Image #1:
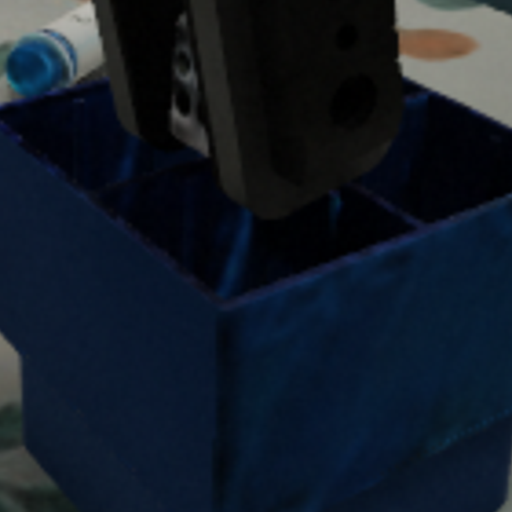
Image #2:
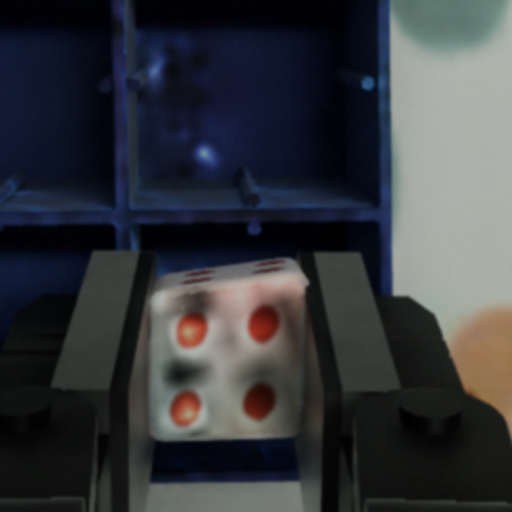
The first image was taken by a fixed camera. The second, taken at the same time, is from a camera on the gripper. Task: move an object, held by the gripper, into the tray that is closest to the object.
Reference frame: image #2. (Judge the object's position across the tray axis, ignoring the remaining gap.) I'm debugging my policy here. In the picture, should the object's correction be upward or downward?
Downward

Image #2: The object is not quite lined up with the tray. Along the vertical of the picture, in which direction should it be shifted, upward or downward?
Downward

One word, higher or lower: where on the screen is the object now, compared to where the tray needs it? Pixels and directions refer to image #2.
higher

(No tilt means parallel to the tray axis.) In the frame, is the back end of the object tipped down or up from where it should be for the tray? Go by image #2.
up

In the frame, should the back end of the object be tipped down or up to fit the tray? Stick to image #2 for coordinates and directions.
down

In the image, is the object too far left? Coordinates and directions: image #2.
Yes

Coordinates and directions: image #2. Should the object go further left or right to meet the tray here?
right

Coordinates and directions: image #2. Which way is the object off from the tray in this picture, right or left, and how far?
Left, 3.5 mm
